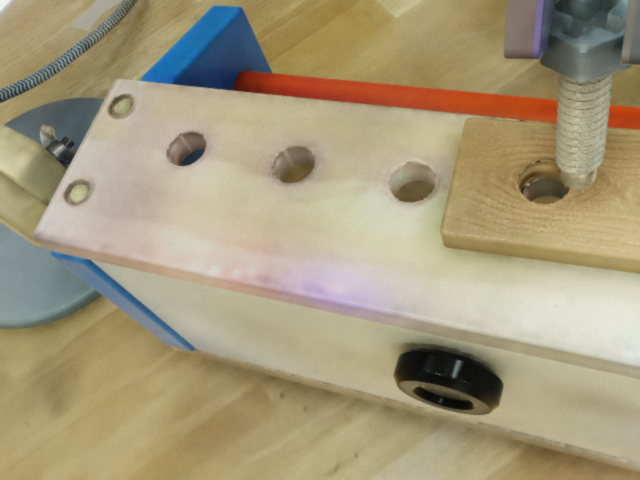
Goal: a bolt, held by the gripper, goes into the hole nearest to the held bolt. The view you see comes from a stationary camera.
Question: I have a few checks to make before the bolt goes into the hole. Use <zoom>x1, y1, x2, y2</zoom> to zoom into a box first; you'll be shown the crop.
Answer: <zoom>430, 60, 640, 270</zoom>
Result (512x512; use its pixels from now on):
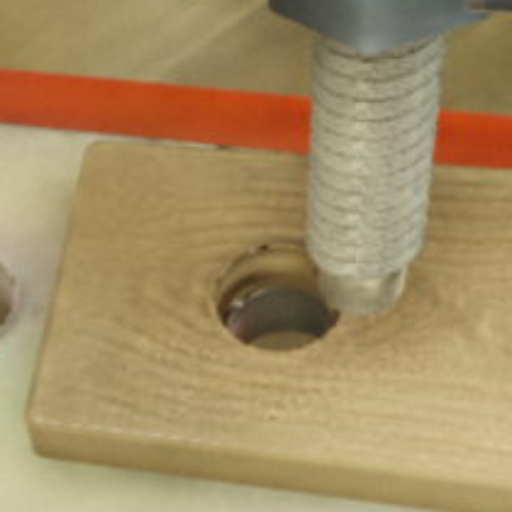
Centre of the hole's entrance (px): [278, 296]
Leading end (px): [360, 288]
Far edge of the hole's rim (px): [282, 245]
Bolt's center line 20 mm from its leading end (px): [370, 153]
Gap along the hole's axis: 8 mm
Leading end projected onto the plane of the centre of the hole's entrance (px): [356, 328]

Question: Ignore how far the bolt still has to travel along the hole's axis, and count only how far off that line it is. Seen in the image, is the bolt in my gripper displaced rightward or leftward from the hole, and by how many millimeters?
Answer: Rightward, 8 mm

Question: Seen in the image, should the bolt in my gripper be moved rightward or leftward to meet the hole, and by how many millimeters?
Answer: Leftward, 8 mm

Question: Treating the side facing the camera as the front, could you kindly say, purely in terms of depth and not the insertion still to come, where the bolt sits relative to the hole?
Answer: In front of it

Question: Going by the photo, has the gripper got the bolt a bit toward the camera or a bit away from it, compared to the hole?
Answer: A bit toward the camera, 4 mm.

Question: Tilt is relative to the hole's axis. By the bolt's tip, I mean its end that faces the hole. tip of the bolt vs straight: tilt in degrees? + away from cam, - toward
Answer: -8°

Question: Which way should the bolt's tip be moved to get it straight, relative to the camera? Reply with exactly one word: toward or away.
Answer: away
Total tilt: 8 degrees
